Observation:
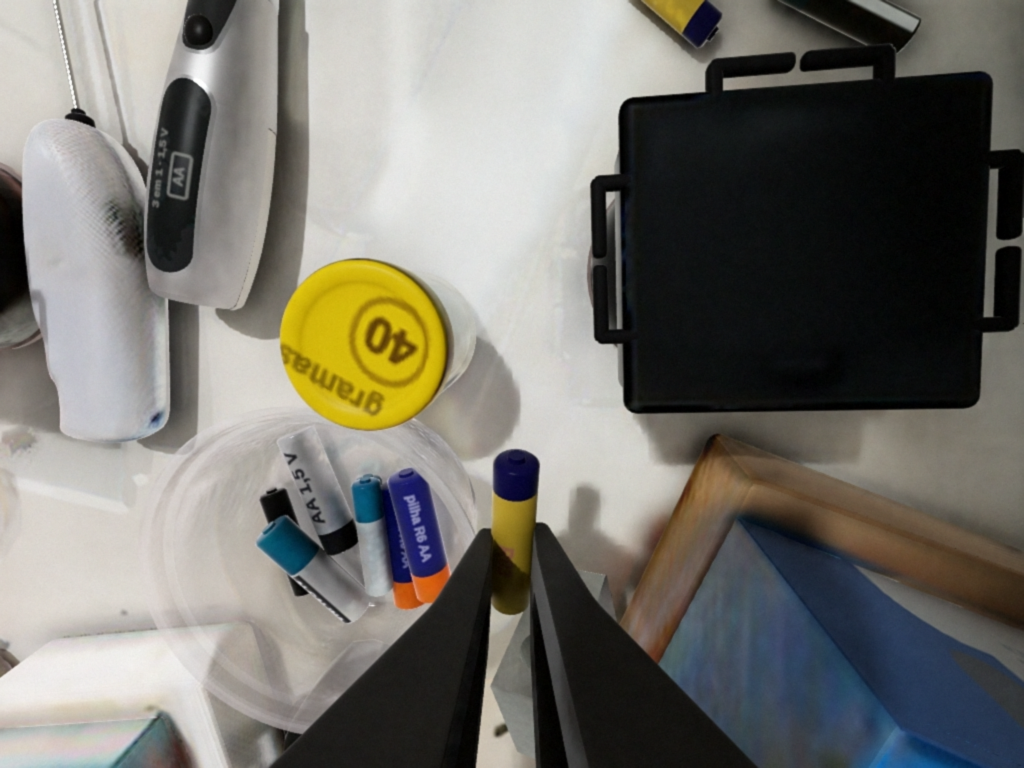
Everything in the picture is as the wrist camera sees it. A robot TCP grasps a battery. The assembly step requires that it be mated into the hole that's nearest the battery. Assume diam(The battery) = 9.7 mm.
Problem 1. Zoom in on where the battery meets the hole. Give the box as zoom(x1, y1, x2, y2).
zoom(370, 478, 660, 768)
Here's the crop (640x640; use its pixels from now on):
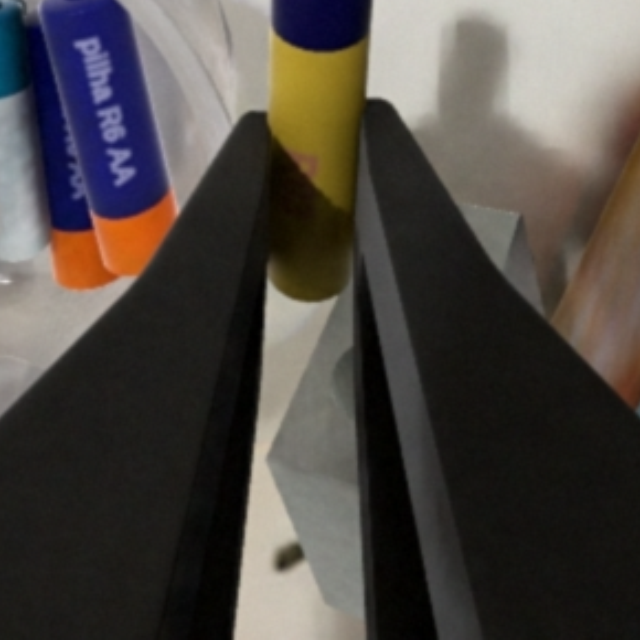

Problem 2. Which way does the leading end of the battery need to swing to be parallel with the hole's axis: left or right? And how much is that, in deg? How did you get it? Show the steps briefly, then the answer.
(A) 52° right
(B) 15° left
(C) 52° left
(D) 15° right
Leading end at (309, 268)
30 mm back along its center line: (319, 52)
If it were straight, that would be at (238, 59)
The difference has a component of 78.9 px right
At about 10.29 px/mm, that's 78.9 / 10.29 = 7.7 mm
Its rear end leans asin(7.7 / 30) = 15° that way, so its leading end points left
=> D

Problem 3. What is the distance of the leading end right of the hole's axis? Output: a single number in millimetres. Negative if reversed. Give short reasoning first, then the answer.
Leading end at (309, 268), hole at (374, 379)
Gap along the axis ≈ 19.9 mm
Pushed straight in, it lands at (348, 383)
Its miss has a component of 25.5 px left
Scale that way ≈ 8.56 px/mm
Offset = 25.5 / 8.56 = 3.0 mm
=> -3.0

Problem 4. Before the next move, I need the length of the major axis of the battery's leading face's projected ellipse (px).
89 px

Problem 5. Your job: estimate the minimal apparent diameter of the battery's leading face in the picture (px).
75 px

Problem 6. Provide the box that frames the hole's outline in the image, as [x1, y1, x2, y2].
[330, 337, 418, 423]

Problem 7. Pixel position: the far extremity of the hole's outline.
(361, 341)

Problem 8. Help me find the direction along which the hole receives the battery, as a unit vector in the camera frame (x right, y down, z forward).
[0.23, 0.88, 0.42]

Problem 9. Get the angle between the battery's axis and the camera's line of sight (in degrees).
40°

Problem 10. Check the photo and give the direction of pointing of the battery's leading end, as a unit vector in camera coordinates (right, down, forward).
[-0.03, 0.90, 0.43]
